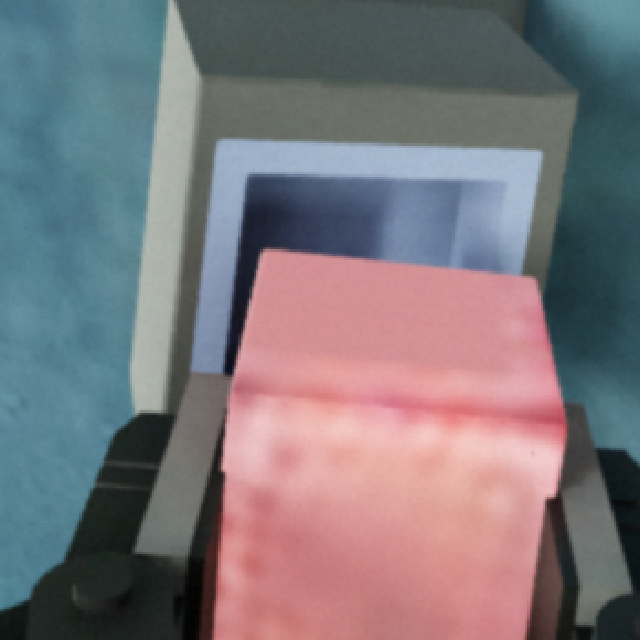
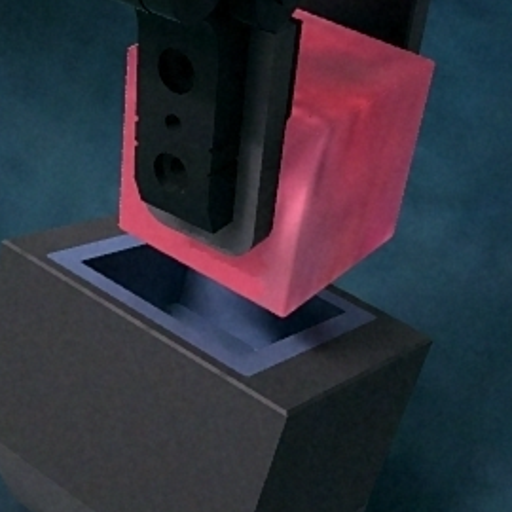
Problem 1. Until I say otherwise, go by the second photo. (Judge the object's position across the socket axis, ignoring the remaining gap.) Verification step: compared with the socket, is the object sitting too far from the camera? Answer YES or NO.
NO

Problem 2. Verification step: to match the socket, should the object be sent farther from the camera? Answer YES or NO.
YES

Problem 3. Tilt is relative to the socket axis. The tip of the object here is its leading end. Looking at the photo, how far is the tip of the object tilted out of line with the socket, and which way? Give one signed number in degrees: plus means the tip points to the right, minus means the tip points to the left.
7°

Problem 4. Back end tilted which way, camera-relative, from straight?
Toward the camera.

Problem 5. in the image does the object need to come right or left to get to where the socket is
left
